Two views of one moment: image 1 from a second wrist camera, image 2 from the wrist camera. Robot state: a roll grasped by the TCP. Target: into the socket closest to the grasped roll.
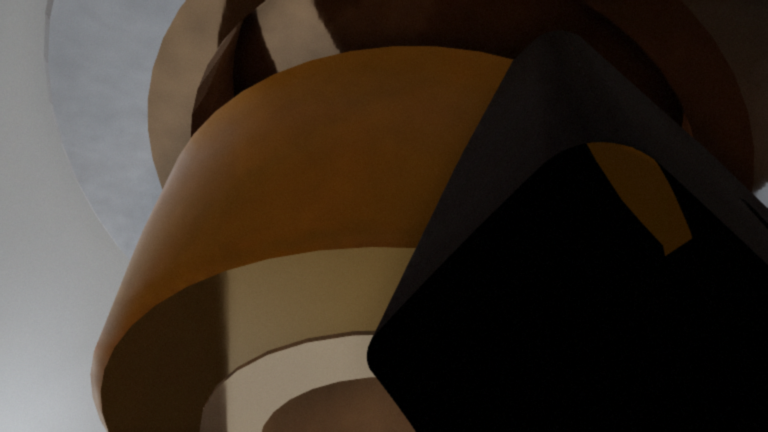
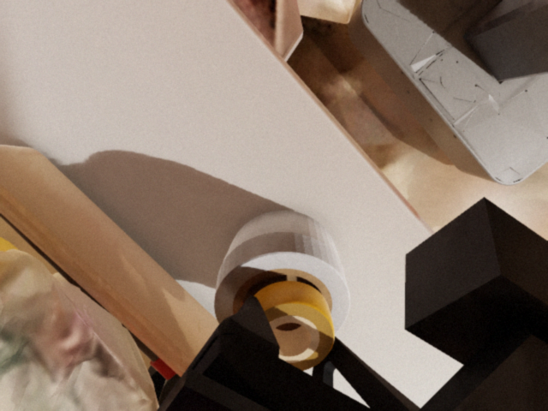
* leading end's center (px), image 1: [418, 259]
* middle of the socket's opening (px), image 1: [429, 199]
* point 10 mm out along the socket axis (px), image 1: [411, 281]
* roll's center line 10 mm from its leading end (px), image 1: [413, 356]
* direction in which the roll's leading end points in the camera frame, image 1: [0.07, -0.69, 0.72]
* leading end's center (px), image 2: [287, 315]
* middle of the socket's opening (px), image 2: [282, 308]
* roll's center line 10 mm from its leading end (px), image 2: [288, 328]
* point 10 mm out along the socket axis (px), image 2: [283, 322]
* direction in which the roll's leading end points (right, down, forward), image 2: [-0.04, -0.39, 0.92]
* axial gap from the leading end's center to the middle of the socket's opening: 5.5 mm
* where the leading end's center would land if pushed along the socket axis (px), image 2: [286, 307]
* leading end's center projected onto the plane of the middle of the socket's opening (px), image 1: [427, 217]
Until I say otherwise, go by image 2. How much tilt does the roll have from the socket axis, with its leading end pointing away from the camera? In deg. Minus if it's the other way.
7
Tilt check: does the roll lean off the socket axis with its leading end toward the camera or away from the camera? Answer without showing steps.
away
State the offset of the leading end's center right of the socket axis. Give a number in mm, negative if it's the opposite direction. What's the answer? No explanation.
2.2
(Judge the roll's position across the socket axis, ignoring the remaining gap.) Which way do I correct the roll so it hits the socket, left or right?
left
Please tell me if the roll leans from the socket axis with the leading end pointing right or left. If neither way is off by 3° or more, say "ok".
ok
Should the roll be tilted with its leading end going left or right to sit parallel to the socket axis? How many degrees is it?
1° right
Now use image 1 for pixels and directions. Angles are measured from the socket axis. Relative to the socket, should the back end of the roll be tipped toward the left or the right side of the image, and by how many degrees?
Toward the left side, 7 degrees
